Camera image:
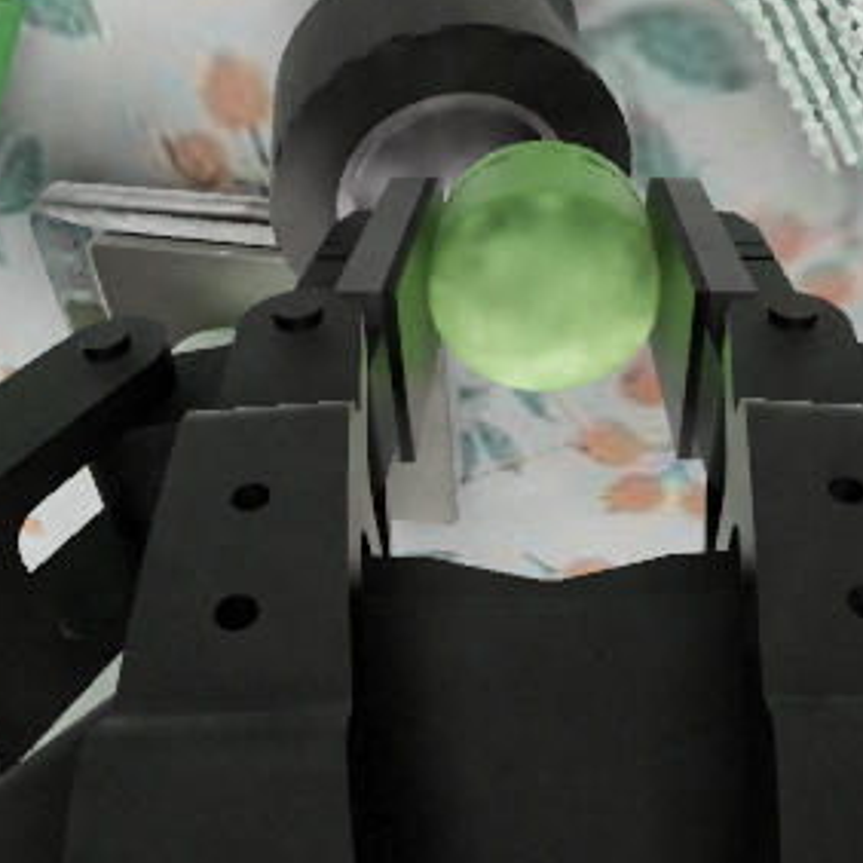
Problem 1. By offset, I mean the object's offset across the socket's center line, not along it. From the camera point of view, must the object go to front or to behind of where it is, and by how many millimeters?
To front, 2.8 mm
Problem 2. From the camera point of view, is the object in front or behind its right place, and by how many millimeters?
Behind, 2.8 mm
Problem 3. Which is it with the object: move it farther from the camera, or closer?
Move it closer to the camera, 2.8 mm.
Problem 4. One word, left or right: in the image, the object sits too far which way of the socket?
right
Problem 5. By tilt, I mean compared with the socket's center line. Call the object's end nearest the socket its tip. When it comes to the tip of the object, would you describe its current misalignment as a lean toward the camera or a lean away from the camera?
Away
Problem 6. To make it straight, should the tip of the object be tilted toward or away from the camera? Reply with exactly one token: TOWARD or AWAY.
TOWARD
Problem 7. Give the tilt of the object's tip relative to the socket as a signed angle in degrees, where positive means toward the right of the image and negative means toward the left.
+11°
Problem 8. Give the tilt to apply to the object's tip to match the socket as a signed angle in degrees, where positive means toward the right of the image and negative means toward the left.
-11°
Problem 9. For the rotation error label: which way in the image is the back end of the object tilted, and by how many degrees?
Left, 11°
